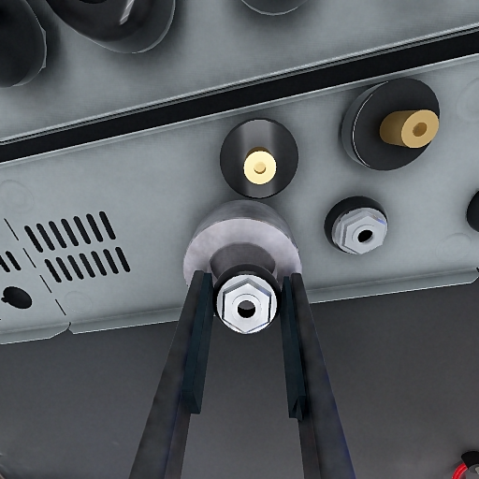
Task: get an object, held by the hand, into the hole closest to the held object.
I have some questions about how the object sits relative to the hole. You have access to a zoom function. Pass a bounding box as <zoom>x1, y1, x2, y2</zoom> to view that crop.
<zoom>160, 170, 330, 340</zoom>
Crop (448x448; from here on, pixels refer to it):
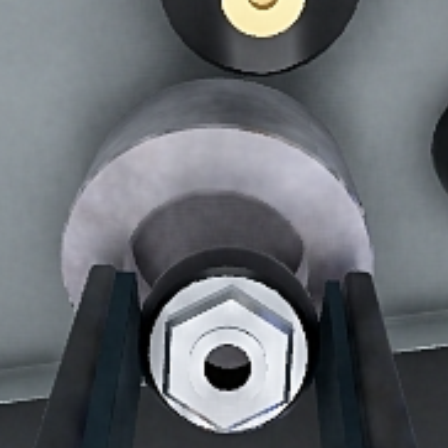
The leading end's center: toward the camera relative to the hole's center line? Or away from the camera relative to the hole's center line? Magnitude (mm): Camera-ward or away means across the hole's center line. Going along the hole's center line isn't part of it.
Away, 6 mm
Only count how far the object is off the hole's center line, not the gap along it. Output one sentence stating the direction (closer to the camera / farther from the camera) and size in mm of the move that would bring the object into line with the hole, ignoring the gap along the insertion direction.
Move it 6 mm closer to the camera.
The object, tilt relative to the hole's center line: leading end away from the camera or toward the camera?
Away
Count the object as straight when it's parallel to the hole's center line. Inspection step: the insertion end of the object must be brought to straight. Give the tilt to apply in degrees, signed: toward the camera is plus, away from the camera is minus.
20°
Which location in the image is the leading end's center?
(228, 334)
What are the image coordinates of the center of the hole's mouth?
(215, 272)
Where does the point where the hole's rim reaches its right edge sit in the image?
(308, 277)
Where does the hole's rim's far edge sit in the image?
(212, 347)
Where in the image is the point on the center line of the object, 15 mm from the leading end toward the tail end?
(227, 367)
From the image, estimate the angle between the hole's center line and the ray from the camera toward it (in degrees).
33°
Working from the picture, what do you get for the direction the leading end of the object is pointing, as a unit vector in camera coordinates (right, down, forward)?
[0.04, -0.09, 1.00]
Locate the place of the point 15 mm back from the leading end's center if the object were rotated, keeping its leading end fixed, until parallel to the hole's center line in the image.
(226, 400)
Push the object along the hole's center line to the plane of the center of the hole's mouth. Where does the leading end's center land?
(229, 303)
